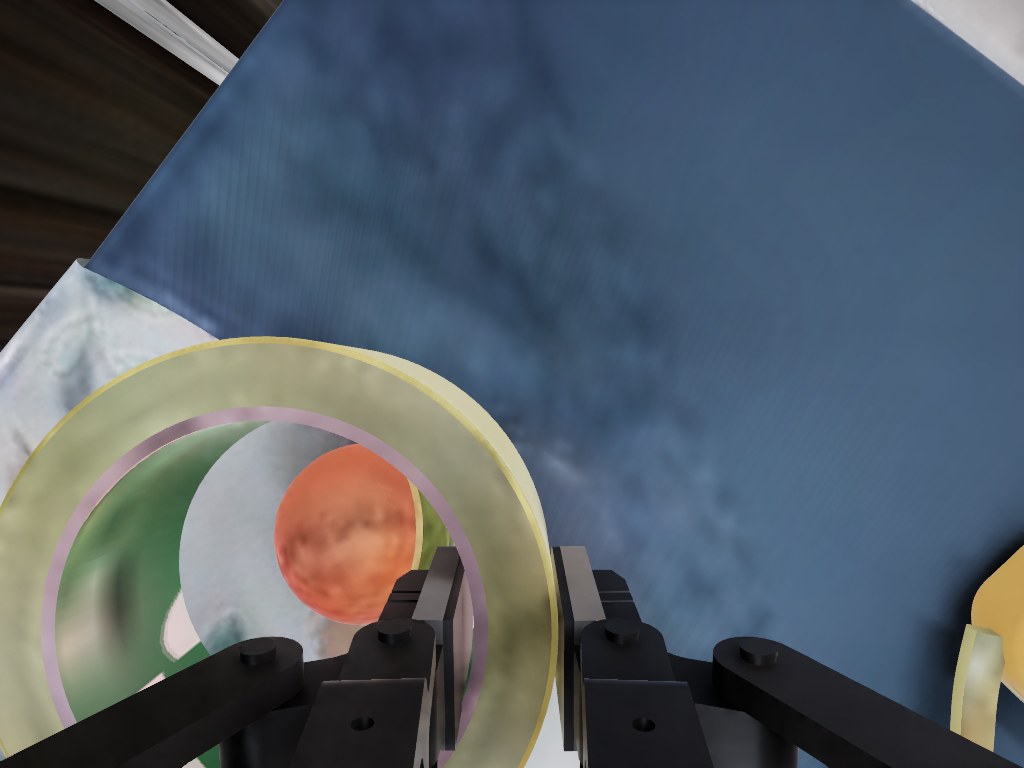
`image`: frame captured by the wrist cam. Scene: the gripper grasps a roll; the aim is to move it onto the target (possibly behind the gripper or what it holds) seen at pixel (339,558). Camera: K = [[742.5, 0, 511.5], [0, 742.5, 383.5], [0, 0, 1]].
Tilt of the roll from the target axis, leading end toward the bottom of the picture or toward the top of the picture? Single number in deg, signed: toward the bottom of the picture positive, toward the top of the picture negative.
3
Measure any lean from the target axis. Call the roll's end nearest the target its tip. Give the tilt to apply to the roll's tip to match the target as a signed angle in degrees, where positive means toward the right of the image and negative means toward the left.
+3°
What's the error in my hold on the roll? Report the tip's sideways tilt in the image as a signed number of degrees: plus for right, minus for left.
-3°
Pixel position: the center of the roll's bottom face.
[332, 563]
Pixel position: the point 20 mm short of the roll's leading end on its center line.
[308, 587]
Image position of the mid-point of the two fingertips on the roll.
[511, 606]
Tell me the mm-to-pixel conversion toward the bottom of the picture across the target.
4.0
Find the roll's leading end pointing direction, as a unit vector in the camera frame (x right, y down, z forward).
[0.02, -0.01, 1.00]
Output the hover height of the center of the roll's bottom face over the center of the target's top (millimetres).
4.3
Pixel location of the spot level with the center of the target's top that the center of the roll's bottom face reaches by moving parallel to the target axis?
[338, 557]
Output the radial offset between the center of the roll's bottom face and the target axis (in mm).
0.2
